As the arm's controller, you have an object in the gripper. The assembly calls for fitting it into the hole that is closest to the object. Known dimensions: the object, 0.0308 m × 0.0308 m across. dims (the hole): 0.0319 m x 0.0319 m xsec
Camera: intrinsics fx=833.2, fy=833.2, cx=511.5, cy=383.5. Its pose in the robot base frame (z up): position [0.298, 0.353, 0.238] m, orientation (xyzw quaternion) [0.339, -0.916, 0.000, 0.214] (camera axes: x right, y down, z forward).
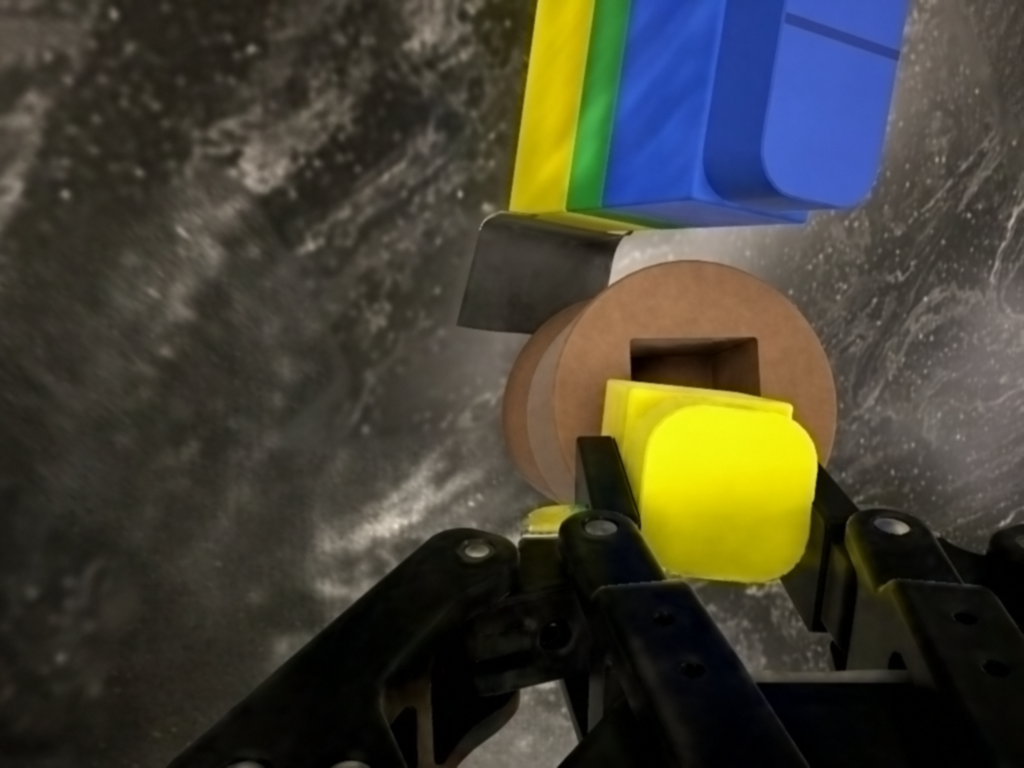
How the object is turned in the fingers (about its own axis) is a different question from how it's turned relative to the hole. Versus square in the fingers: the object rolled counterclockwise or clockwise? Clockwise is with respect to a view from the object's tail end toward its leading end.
clockwise

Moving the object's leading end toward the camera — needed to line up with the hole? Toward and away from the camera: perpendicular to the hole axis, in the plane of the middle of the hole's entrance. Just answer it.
no

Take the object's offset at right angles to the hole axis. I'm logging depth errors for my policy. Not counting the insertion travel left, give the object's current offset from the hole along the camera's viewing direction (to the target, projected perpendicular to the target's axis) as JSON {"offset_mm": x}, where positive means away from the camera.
{"offset_mm": -11.2}

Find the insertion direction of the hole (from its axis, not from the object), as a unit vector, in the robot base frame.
[-0.38, 0.00, -0.92]

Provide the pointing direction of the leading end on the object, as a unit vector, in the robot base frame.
[-0.36, -0.18, -0.91]

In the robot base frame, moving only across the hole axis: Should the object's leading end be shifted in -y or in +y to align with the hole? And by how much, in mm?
-y, 15.0 mm

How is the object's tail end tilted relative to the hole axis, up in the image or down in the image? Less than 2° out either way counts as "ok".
down

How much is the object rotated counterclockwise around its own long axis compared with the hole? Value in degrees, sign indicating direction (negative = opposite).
-7

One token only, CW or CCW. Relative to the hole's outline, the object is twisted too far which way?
CW

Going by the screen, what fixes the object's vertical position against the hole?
Bring it higher

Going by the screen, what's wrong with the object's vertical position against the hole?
It's low

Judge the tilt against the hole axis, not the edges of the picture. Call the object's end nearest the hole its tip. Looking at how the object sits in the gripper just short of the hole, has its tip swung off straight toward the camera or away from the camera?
Its tip has swung 7° away from the camera.

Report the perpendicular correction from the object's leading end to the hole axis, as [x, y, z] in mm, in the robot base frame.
[0.0, -15.0, 0.0]
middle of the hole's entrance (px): x=697, y=403
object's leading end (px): x=666, y=451
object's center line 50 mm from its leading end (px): x=719, y=489
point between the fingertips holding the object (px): x=682, y=480
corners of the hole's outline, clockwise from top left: x=629, y=338, x=757, y=337, x=765, y=468, x=635, y=471
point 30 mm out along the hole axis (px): x=744, y=391
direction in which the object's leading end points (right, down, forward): [0.00, -0.05, 1.00]
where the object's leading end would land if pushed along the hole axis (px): x=660, y=452
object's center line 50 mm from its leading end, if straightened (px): x=749, y=444
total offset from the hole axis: 15.0 mm
